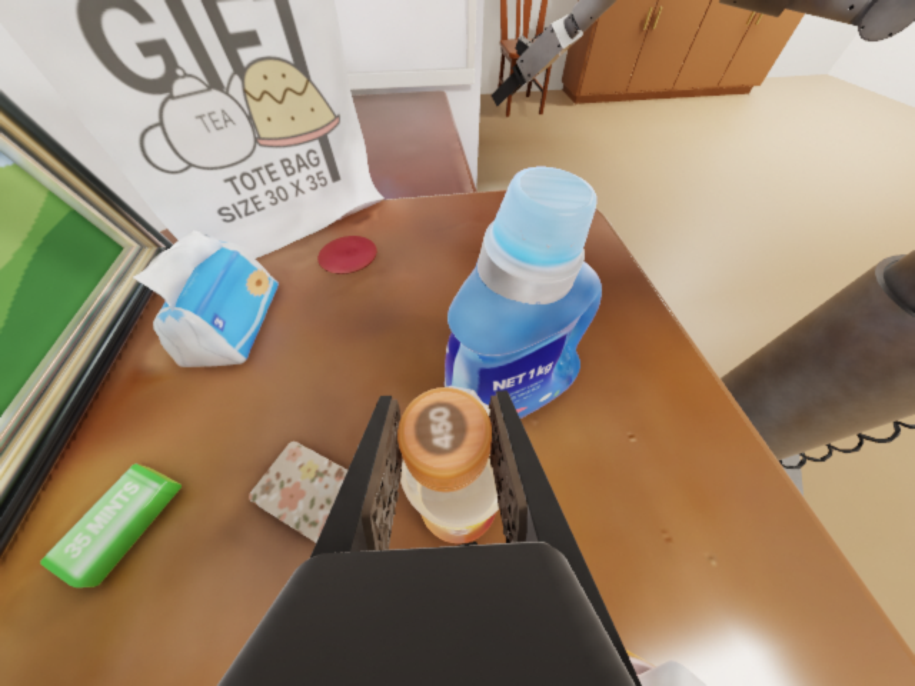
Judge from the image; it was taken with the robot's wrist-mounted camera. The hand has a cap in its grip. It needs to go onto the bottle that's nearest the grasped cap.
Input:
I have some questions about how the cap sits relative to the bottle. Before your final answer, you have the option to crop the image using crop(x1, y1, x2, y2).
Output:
crop(330, 280, 600, 550)
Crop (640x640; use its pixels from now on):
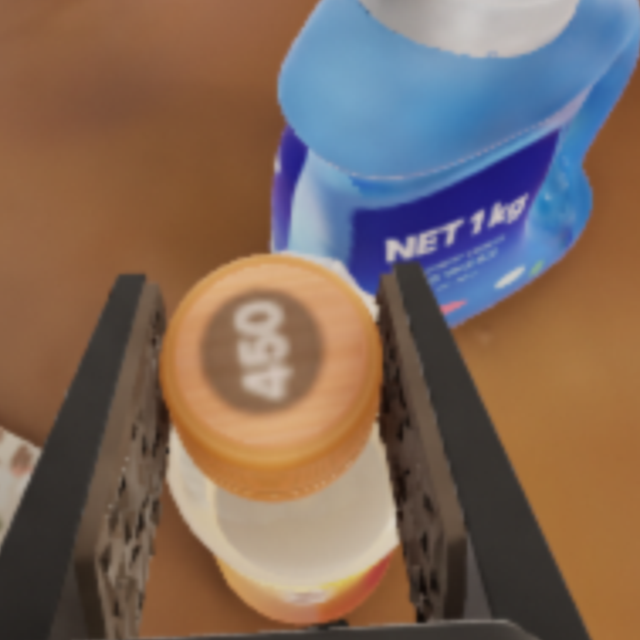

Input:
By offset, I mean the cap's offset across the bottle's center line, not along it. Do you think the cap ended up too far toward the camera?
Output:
Yes

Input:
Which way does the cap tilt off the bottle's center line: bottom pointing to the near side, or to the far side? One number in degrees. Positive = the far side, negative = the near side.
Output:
-0.9

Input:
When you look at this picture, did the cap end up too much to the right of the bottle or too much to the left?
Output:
left

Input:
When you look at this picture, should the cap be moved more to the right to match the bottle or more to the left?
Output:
right
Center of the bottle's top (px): (297, 317)
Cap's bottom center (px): (275, 393)
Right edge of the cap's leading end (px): (376, 385)
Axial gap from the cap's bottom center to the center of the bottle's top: 4.3 mm
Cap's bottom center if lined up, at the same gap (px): (296, 307)
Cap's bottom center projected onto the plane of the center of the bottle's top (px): (276, 402)
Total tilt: 0.9°
